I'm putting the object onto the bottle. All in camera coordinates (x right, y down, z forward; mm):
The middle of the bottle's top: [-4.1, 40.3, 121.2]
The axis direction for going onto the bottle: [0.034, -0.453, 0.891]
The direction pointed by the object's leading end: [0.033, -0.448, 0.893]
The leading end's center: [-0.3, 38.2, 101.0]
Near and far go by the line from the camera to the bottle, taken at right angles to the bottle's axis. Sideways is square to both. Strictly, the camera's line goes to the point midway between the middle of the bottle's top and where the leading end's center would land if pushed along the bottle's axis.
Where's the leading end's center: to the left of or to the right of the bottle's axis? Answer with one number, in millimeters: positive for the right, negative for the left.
4

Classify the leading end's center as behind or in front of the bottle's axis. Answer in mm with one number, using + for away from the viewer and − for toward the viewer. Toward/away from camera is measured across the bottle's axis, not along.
-11

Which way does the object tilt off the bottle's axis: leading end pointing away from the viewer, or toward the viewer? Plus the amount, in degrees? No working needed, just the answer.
0.3 degrees away
